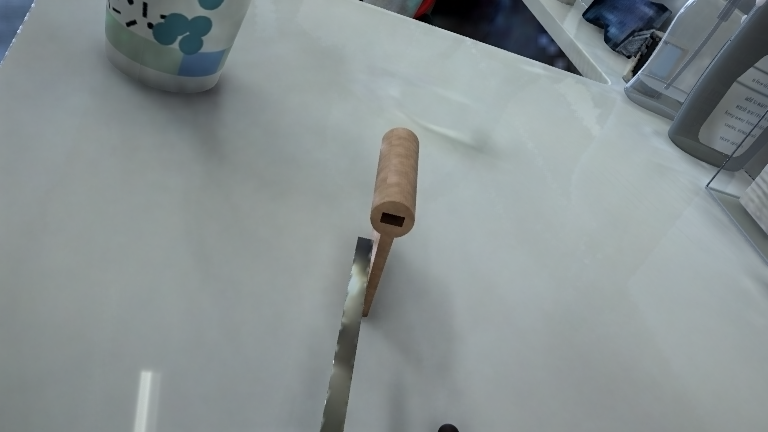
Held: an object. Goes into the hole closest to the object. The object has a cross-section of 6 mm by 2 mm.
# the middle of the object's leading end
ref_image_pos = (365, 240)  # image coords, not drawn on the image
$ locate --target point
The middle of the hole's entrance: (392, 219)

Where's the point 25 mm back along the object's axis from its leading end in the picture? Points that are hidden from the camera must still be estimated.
(358, 281)

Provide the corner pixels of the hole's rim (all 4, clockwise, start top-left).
(382, 212), (405, 217), (402, 227), (379, 222)

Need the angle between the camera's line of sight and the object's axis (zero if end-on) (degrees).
34

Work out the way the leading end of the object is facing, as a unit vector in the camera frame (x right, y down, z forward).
[0.08, -0.52, 0.85]

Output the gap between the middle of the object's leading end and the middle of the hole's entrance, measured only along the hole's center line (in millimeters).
8.9

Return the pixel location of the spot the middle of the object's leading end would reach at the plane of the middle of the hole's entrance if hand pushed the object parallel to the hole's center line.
(367, 226)

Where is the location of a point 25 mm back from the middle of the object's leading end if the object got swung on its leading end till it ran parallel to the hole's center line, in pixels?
(358, 283)

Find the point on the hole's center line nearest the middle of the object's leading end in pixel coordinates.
(390, 233)

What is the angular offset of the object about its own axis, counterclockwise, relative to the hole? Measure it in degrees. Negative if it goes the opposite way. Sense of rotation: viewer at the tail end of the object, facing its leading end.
+1

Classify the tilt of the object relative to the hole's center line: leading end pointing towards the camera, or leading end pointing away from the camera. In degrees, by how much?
2° away

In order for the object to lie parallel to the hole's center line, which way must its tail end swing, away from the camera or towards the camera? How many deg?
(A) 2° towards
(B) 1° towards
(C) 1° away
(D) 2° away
D

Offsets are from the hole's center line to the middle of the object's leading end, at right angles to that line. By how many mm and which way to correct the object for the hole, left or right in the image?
8.9 mm right

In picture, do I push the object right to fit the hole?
Yes

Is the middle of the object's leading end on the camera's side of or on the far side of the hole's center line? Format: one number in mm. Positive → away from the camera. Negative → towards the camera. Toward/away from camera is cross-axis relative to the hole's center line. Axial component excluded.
+4.5

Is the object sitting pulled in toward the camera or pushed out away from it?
Pushed out away from the camera, 4.5 mm.
